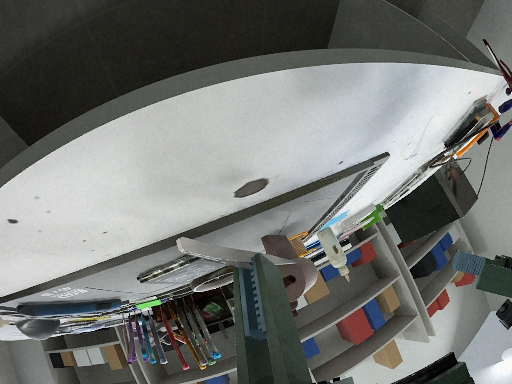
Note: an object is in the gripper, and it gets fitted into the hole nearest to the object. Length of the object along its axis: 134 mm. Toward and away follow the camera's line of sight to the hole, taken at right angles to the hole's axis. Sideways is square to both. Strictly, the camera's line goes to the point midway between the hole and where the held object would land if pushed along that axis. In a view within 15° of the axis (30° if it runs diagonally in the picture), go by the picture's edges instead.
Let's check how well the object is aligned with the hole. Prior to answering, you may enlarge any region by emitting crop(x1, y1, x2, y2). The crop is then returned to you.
crop(260, 200, 360, 300)
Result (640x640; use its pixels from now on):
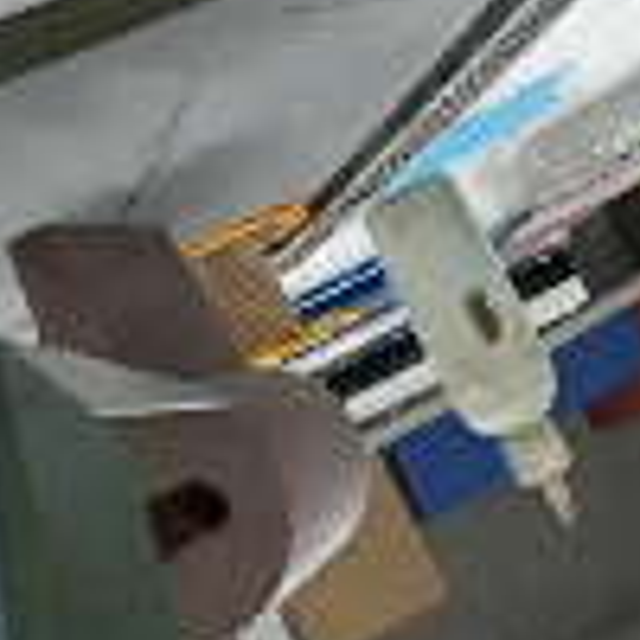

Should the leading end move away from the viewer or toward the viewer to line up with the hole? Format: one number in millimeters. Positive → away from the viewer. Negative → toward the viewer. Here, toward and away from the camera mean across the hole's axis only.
11.2

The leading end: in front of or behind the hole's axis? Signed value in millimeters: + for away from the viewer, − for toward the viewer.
-11.2
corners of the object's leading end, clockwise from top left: [127, 463], [238, 397], [241, 402], [130, 468]
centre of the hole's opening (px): [162, 529]
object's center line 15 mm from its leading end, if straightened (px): [147, 448]
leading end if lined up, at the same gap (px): [152, 534]
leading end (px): [184, 433]

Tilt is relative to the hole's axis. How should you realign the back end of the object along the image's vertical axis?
Tilt it down

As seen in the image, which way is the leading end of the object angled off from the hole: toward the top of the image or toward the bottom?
bottom
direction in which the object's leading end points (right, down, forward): [0.45, 0.36, 0.81]
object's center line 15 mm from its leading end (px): [147, 427]
